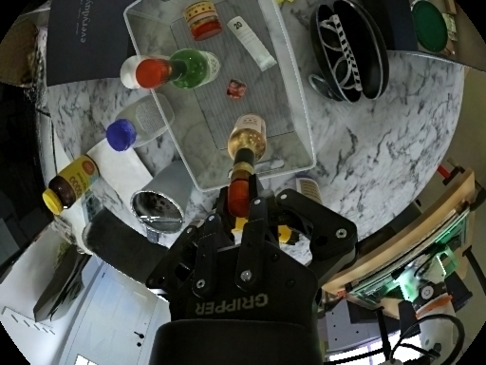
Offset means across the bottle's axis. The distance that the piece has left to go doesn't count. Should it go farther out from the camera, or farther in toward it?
Farther in toward the camera, 2.8 mm.
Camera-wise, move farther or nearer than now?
Nearer
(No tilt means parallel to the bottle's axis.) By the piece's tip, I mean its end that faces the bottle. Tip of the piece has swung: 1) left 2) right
1
